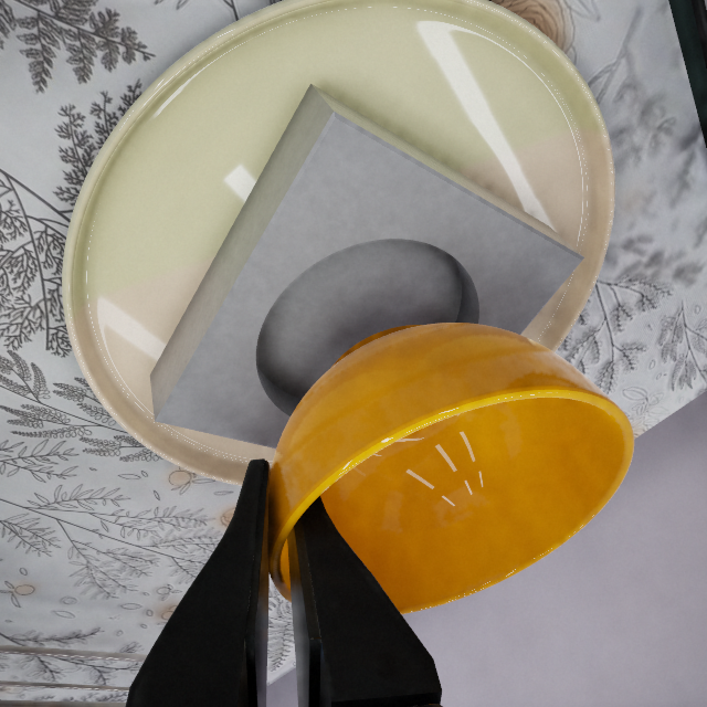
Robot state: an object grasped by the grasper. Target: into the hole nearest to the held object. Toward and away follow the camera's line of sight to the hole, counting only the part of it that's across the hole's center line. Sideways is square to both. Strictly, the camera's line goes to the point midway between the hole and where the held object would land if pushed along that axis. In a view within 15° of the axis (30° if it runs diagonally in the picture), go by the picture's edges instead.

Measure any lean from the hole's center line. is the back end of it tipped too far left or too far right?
left

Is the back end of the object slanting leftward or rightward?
It slants leftward.

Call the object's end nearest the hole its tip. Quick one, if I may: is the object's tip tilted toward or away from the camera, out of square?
Toward

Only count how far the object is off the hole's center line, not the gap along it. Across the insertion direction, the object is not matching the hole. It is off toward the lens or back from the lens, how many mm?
Back from the lens, 6.1 mm.
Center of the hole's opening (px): [372, 343]
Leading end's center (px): [393, 381]
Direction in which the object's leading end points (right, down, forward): [-0.29, -0.68, 0.67]
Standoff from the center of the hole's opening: 16.0 mm
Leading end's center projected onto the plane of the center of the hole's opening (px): [378, 354]
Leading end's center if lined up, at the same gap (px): [386, 371]
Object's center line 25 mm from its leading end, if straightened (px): [420, 431]
